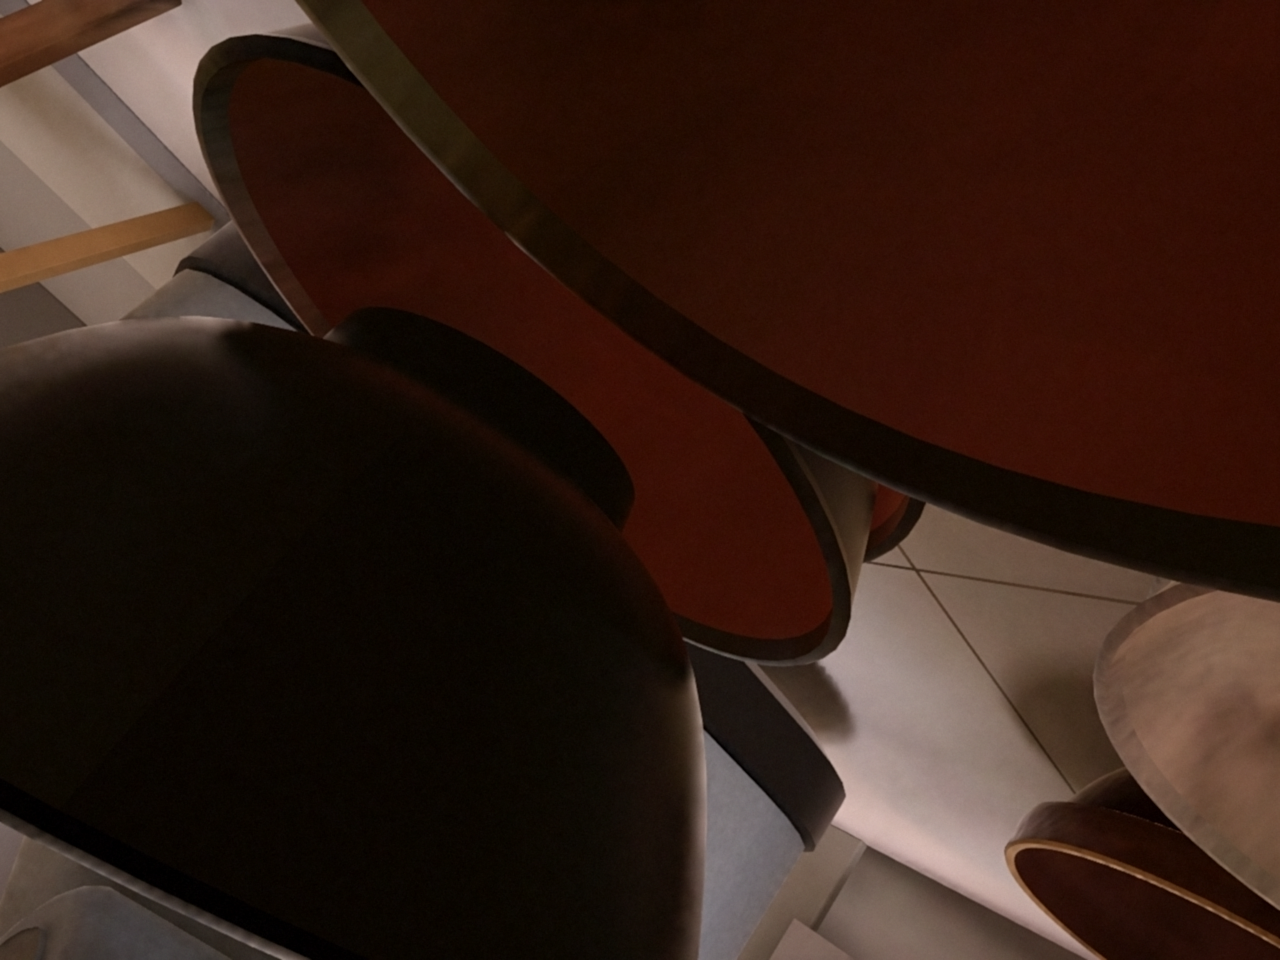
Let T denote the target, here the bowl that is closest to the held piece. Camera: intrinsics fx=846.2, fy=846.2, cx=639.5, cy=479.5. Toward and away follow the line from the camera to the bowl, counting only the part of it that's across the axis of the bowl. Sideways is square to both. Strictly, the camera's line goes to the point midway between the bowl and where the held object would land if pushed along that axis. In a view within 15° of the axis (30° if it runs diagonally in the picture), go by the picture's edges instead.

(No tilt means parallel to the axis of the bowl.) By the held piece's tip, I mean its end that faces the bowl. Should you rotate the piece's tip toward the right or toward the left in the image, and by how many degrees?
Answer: Toward the right, 9°
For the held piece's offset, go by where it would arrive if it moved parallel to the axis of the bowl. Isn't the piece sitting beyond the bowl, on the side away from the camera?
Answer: No
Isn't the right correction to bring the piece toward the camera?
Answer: No
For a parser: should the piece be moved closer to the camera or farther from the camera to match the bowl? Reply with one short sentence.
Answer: It should be moved farther from the camera.
